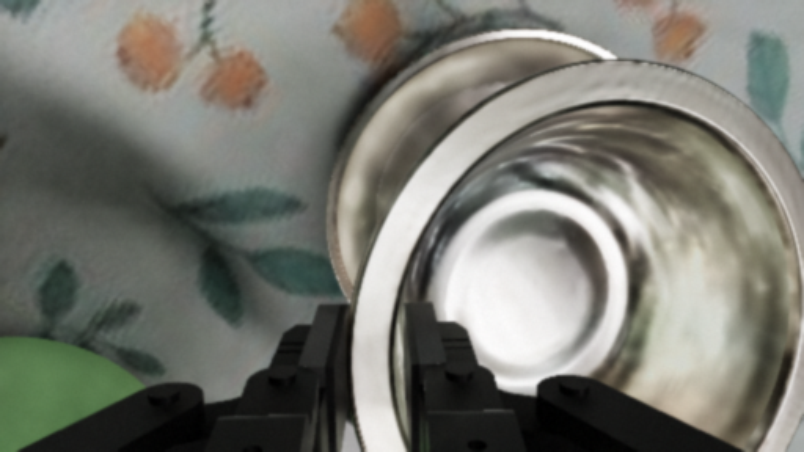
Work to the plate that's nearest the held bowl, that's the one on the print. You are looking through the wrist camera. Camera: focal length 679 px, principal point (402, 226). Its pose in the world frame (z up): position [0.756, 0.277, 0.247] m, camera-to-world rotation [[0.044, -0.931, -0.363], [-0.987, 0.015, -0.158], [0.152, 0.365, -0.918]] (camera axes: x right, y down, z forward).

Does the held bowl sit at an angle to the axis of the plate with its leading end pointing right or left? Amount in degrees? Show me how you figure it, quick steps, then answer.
Leading end at (528, 297)
30 mm back along its center line: (581, 322)
If it were straight, that would be at (565, 349)
The difference has a component of 15.8 px right
At about 3.6 px/mm, that's 15.8 / 3.6 = 4.4 mm
Its rear end leans asin(4.4 / 30) = 8° that way, so its leading end points left
Answer: Left, 8°
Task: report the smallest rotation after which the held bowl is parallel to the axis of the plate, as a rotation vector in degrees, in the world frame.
[-8, -14, 0]
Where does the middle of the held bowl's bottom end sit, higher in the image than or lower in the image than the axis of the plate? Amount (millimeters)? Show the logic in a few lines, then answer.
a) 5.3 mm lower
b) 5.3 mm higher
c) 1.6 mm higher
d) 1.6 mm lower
Leading end at (528, 297), plate at (509, 217)
Gap along the axis ≈ 54.1 mm
Pushed straight in, it lands at (482, 231)
Its miss has a component of 12.9 px down in the image
Scale that way ≈ 2.45 px/mm
Offset = 12.9 / 2.45 = 5.3 mm
Answer: a
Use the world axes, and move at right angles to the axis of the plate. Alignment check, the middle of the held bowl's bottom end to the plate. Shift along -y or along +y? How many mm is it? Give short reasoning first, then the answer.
Move right ≈ 10.1 mm, along [0.04, -1.00, 0.00]
Move down in the image ≈ -5.2 mm, along [-1.00, -0.04, 0.00]
y: 10.1 × -1.0 + -5.2 × -0.04 = -9.9 mm
Answer: -y, 9.9 mm
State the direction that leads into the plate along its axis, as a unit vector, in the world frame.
[0.00, 0.00, -1.00]
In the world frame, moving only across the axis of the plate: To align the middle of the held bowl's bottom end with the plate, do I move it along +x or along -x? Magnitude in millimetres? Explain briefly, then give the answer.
Move right ≈ 10.1 mm, along [0.04, -1.00, 0.00]
Move down in the image ≈ -5.2 mm, along [-1.00, -0.04, 0.00]
x: 10.1 × 0.04 + -5.2 × -1.0 = 5.6 mm
Answer: +x, 5.6 mm
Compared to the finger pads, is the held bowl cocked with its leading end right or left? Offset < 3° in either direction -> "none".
Left
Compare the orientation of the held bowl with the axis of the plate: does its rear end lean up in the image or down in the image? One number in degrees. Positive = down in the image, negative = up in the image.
-14
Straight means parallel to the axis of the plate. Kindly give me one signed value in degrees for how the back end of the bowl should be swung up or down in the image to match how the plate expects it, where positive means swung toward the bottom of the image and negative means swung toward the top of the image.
+14°
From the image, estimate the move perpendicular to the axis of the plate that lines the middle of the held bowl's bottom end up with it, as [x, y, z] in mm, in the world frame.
[5.7, -9.9, 0.0]
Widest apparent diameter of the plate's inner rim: 349 px
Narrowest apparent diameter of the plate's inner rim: 309 px
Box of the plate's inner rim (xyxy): [337, 42, 671, 365]
